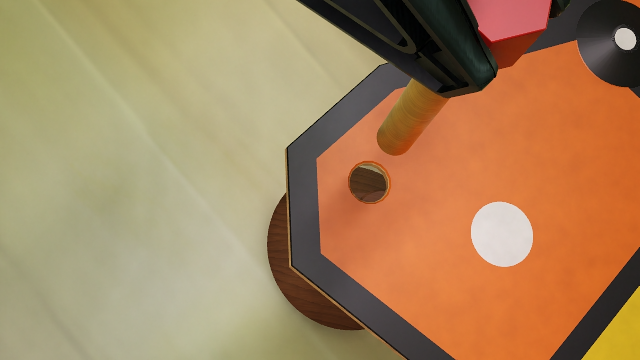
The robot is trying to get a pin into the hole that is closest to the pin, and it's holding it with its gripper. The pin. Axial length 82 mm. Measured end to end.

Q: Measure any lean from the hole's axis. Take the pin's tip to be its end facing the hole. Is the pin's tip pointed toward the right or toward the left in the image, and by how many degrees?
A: Toward the right, 5°
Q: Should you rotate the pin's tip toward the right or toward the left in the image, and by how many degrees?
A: Toward the left, 5°
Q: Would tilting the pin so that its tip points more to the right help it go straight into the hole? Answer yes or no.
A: no
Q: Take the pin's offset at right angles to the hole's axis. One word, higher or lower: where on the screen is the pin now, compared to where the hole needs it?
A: higher
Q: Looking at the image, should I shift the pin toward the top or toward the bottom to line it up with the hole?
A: Shift it toward the bottom of the image.
